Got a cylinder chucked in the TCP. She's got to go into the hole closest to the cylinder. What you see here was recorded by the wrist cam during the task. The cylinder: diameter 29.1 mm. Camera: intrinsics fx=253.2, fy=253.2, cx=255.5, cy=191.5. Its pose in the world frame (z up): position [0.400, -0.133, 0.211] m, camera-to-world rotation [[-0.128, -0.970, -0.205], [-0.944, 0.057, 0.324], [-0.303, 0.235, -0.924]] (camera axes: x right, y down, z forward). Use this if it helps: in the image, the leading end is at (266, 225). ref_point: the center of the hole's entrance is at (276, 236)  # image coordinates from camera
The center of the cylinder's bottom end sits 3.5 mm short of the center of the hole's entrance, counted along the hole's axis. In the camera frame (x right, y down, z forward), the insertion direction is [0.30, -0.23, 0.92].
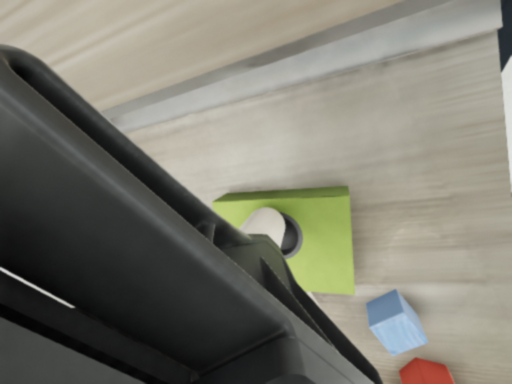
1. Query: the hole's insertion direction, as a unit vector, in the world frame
[0.00, 0.00, -1.00]
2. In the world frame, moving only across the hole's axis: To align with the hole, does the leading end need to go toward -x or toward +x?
-x
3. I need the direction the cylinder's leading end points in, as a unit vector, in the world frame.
[-0.07, 0.12, -0.99]
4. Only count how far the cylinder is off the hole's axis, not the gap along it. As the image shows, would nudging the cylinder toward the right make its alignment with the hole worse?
No
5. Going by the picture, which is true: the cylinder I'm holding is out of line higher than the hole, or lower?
higher
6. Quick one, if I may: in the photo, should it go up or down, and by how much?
Down, 9.3 mm
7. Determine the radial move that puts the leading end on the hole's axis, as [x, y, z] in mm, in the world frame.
[-10.2, -6.3, 0.0]
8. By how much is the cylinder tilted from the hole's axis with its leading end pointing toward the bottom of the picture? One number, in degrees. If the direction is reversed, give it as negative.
+5
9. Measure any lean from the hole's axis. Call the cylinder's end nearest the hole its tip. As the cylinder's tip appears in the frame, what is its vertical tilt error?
Tip tilted down
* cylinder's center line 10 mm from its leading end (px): (264, 229)
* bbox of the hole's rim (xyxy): [256, 215, 298, 255]
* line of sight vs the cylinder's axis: 19°
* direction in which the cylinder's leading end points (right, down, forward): [0.19, -0.16, 0.97]
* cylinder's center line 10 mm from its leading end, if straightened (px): (262, 230)
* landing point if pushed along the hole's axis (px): (267, 224)
